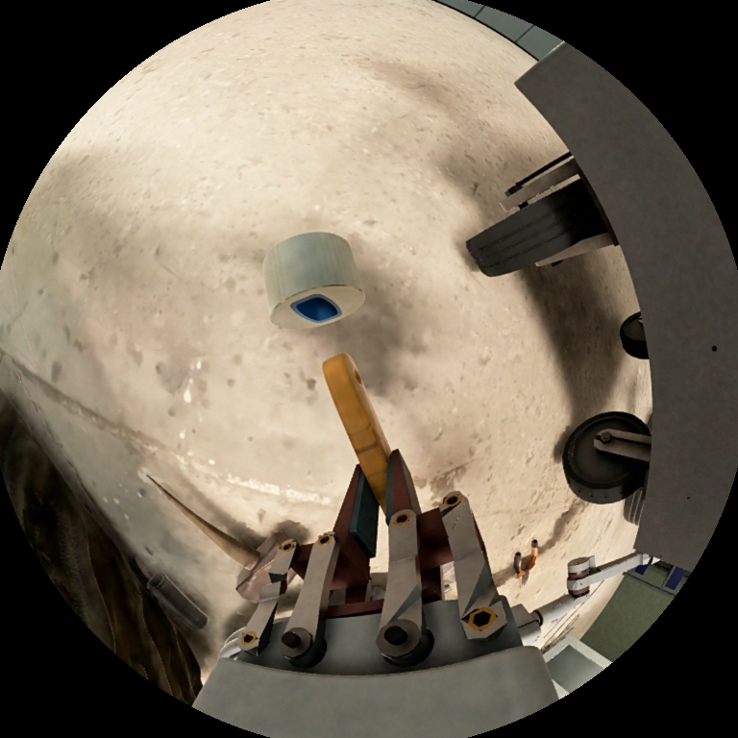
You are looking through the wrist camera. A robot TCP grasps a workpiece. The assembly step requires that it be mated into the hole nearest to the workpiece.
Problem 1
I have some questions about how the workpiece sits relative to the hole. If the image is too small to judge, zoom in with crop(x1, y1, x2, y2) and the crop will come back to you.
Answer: crop(200, 270, 450, 520)
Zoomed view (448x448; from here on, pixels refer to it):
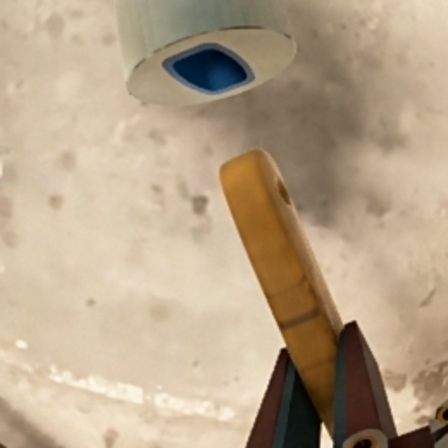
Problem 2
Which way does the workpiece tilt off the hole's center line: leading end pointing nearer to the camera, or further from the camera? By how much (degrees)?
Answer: further, 7.9 degrees
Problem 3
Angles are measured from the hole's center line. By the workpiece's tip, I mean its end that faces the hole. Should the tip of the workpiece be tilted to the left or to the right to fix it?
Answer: The tip should be tilted to the right.
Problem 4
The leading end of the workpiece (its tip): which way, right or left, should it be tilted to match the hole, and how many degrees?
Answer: Right, 6.4°
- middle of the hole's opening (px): [212, 72]
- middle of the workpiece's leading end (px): [244, 158]
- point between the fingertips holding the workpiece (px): [329, 363]
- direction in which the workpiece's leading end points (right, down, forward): [-0.38, -0.89, 0.25]
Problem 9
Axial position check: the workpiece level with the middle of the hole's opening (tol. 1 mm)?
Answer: no
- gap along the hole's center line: 33.7 mm
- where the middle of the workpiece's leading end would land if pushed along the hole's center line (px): [222, 71]
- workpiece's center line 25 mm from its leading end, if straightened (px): [262, 227]
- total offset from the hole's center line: 3.9 mm
